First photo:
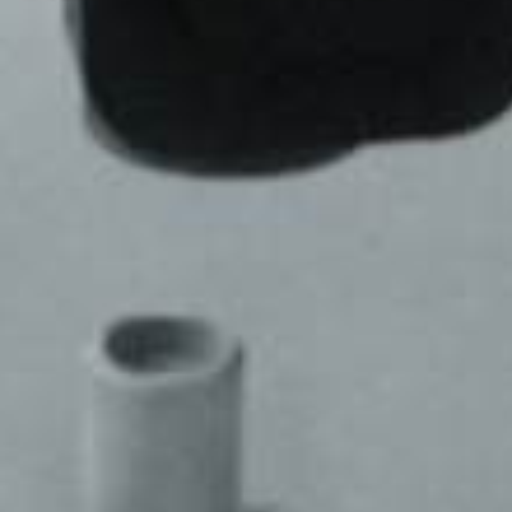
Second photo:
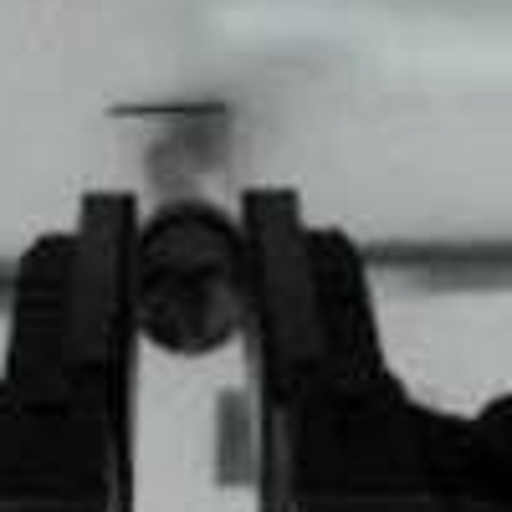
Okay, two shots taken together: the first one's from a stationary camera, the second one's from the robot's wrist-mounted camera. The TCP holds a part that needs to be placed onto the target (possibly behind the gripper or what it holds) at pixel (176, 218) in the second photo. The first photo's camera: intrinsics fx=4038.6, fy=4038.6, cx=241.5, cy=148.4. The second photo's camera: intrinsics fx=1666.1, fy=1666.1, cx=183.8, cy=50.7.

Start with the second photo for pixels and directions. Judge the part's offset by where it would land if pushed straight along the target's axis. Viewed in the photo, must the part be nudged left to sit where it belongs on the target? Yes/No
Yes

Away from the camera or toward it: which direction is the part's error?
Toward the camera.

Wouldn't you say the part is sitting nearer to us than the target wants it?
Yes

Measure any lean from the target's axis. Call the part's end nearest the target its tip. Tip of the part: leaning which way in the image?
Right

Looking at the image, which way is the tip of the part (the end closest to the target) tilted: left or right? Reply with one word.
right
